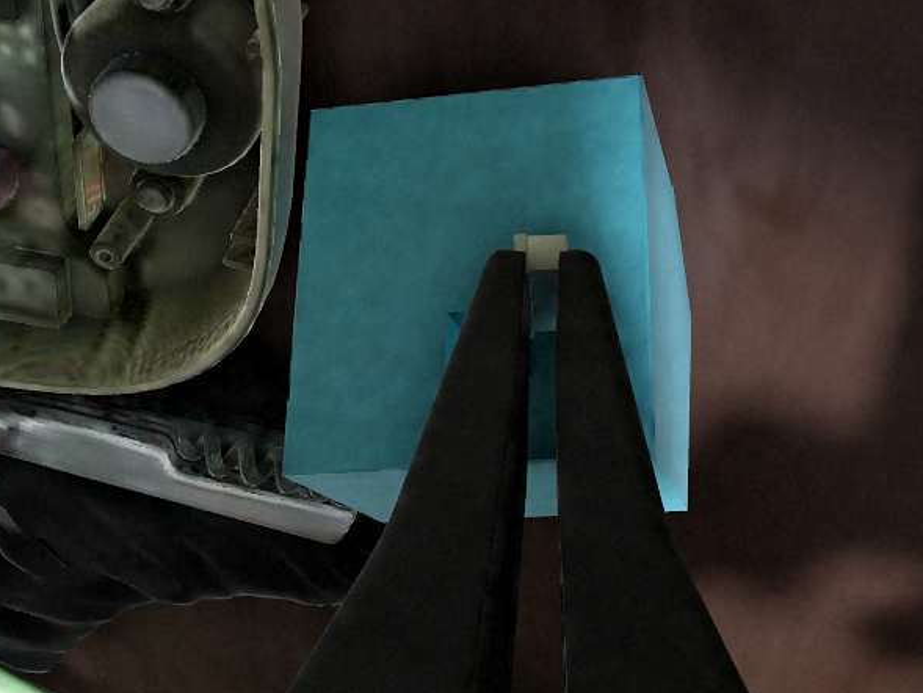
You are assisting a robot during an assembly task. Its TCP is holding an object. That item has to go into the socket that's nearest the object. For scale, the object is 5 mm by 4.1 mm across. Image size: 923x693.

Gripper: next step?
Tilt the object's tail end 11° to the left, pivoting on its leading end. Turn it 3° clockwise, as seen from its tail end. Shift the object 6.7 mm to the left and 2.2 mm toward the bottom of the picture. Then push it straight in.
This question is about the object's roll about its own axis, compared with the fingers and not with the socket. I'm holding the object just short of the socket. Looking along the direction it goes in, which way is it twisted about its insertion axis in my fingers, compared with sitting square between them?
Counterclockwise
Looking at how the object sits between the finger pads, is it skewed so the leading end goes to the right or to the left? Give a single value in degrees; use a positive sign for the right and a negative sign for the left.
0
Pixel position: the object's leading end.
(545, 317)
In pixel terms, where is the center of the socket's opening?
(489, 348)
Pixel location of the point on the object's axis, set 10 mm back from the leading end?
(543, 283)
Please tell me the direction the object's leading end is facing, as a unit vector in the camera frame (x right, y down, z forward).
[0.00, 0.37, 0.93]
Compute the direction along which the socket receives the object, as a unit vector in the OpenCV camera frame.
[0.20, 0.35, 0.92]
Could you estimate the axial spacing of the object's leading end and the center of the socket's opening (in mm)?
2.4 mm
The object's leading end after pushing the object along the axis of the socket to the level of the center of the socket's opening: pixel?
(549, 324)
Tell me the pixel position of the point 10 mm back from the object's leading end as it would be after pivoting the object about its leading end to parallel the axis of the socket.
(523, 285)
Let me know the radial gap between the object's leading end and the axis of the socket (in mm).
7.0 mm
